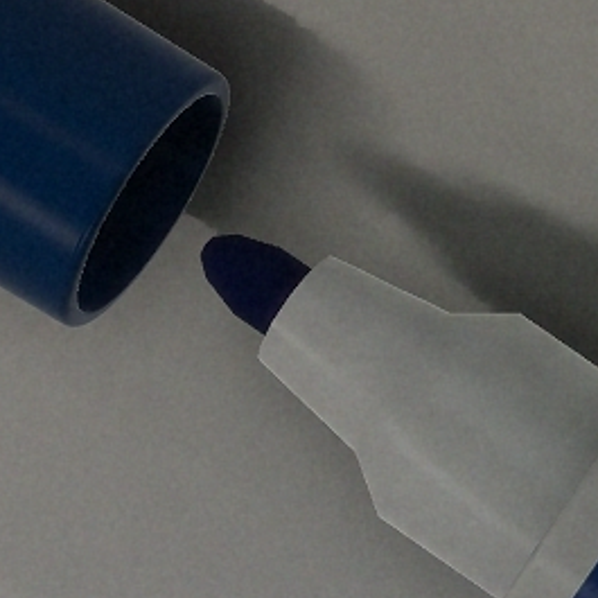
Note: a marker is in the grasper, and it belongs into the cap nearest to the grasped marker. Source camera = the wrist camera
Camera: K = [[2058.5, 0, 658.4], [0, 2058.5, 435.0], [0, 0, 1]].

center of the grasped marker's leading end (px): [204, 244]
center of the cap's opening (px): [151, 204]
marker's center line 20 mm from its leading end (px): [511, 457]
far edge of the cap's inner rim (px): [175, 219]
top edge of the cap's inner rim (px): [218, 97]
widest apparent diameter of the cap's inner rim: 252 px
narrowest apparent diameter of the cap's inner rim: 60 px
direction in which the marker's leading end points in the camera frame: [-0.82, -0.57, 0.02]
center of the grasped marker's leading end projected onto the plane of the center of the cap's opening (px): [137, 203]
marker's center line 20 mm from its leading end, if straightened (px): [524, 438]
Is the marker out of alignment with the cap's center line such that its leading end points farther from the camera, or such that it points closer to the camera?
farther
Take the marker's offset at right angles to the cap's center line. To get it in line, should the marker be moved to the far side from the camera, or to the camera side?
To the far side from the camera, 3 mm.
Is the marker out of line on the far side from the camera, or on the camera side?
On the camera side, 3 mm.
